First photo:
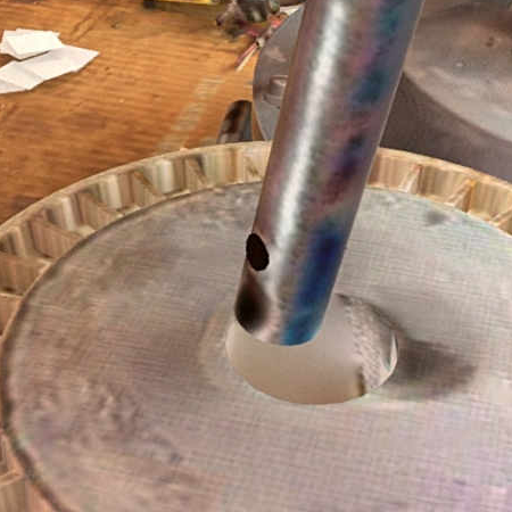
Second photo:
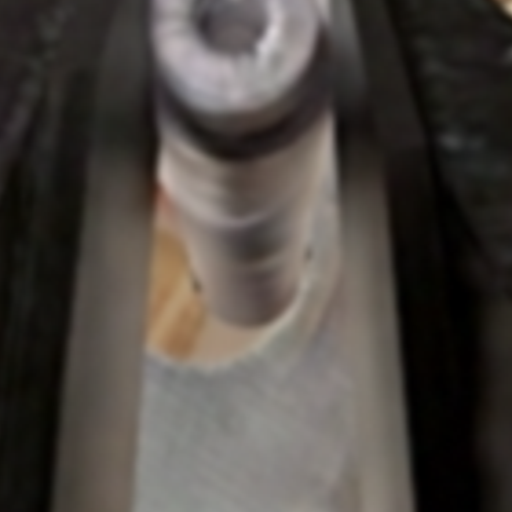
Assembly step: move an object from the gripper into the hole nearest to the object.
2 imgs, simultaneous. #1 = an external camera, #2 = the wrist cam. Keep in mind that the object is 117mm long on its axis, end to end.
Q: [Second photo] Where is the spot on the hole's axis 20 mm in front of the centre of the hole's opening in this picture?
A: (228, 229)
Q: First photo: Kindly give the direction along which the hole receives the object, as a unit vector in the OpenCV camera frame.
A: [-0.04, 0.74, 0.67]
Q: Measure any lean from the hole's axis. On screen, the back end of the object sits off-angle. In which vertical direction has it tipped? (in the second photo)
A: Up
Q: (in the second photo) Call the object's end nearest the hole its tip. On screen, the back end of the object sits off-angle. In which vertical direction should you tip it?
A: Down
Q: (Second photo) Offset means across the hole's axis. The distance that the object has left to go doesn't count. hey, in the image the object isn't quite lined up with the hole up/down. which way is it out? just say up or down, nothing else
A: down
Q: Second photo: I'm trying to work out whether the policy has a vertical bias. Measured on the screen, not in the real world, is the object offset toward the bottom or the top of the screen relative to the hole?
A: Bottom
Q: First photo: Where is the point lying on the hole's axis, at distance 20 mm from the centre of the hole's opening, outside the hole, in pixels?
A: (318, 239)
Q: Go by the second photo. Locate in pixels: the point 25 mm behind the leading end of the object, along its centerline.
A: (246, 235)
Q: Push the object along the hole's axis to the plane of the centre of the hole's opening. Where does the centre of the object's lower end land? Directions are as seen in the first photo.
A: (276, 337)
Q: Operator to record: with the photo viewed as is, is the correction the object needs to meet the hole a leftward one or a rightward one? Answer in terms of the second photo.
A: Leftward
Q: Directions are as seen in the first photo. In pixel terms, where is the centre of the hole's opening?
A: (312, 343)
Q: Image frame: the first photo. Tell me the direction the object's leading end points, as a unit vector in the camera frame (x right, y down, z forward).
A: [-0.22, 0.72, 0.66]
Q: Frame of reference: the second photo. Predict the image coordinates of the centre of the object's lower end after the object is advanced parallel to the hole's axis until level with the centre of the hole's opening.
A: (242, 272)
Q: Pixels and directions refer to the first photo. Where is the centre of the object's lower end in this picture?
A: (277, 316)
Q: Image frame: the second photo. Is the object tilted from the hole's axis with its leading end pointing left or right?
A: right
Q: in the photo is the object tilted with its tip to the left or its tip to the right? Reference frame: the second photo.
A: right
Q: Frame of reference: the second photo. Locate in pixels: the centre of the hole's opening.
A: (203, 247)
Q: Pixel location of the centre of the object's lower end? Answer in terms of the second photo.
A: (248, 269)
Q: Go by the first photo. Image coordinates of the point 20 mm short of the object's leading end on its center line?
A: (306, 211)
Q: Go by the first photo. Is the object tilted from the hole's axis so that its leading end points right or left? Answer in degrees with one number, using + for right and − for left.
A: -11
